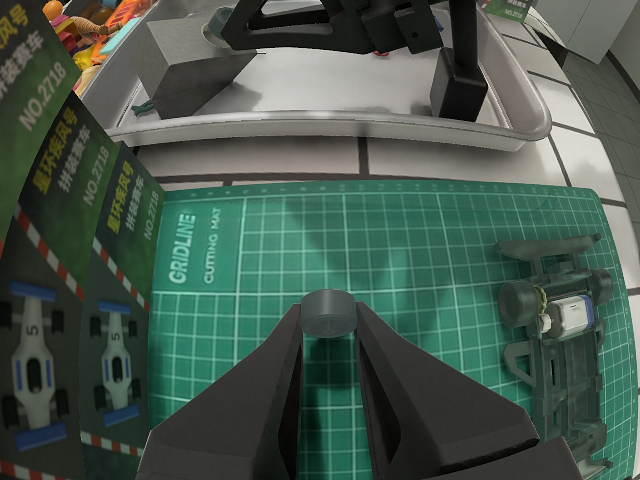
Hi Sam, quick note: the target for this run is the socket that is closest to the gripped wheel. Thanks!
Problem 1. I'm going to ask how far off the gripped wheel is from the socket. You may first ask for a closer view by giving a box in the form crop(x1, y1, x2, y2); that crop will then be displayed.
crop(190, 0, 290, 100)
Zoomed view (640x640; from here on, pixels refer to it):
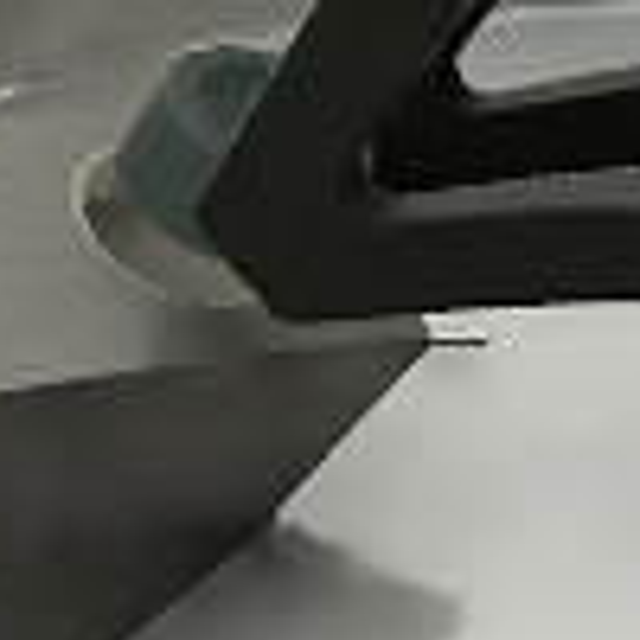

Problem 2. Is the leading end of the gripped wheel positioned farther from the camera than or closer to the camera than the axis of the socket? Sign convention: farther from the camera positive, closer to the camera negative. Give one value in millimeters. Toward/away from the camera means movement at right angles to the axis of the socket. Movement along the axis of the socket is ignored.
-6.7

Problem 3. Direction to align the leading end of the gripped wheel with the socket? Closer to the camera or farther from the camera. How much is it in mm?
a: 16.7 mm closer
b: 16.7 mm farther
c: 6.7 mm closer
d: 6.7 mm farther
d

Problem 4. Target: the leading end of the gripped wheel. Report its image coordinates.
(216, 197)

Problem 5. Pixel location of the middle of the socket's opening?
(183, 225)

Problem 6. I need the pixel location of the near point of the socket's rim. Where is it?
(141, 279)

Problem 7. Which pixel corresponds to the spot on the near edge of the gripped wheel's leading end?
(176, 249)

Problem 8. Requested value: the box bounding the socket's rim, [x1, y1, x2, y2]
[82, 149, 279, 305]

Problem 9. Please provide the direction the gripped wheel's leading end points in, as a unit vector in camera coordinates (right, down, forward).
[-0.64, 0.26, 0.72]

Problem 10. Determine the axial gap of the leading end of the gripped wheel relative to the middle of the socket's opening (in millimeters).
9.4 mm

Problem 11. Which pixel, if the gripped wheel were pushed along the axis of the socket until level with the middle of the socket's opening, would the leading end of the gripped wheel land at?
(166, 262)
